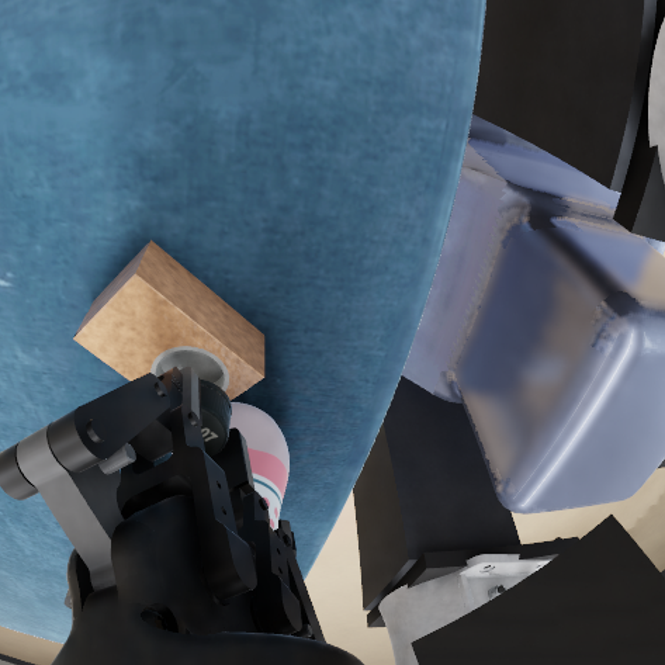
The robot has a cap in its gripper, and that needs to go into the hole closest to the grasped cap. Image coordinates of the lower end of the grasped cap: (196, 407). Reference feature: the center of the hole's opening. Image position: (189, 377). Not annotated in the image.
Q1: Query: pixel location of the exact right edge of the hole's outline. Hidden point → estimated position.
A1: (223, 383)
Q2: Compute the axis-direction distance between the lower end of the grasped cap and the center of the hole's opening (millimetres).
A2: 20.2
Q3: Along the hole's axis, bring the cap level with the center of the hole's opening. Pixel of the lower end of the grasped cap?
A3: (201, 377)
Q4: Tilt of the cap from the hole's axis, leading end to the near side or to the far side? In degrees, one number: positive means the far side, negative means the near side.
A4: 9
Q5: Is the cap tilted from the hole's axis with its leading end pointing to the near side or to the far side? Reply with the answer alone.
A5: Far side
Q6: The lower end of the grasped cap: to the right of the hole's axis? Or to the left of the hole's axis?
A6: Right
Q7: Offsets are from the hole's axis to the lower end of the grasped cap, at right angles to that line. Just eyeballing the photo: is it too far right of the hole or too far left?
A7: It's too far right.
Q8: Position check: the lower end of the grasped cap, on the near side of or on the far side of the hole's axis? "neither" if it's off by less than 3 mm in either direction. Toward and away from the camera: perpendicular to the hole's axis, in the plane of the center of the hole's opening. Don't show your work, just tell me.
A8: neither
